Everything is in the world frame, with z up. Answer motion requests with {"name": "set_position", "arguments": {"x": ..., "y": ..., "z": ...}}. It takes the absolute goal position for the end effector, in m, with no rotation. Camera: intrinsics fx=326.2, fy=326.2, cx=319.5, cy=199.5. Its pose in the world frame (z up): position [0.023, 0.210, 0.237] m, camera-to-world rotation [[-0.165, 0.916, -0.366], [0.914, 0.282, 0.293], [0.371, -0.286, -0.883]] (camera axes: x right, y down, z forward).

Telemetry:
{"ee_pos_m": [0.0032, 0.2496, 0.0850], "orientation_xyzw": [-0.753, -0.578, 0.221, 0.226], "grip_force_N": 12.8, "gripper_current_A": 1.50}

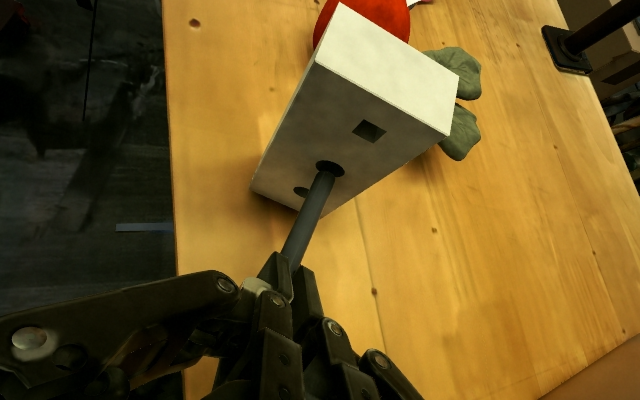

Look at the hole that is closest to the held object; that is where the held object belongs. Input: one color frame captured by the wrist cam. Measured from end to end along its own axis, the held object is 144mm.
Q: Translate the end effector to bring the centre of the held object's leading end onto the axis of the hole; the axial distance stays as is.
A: {"name": "set_position", "arguments": {"x": 0.0031, "y": 0.2491, "z": 0.0883}}
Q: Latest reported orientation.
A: [-0.753, -0.578, 0.221, 0.226]
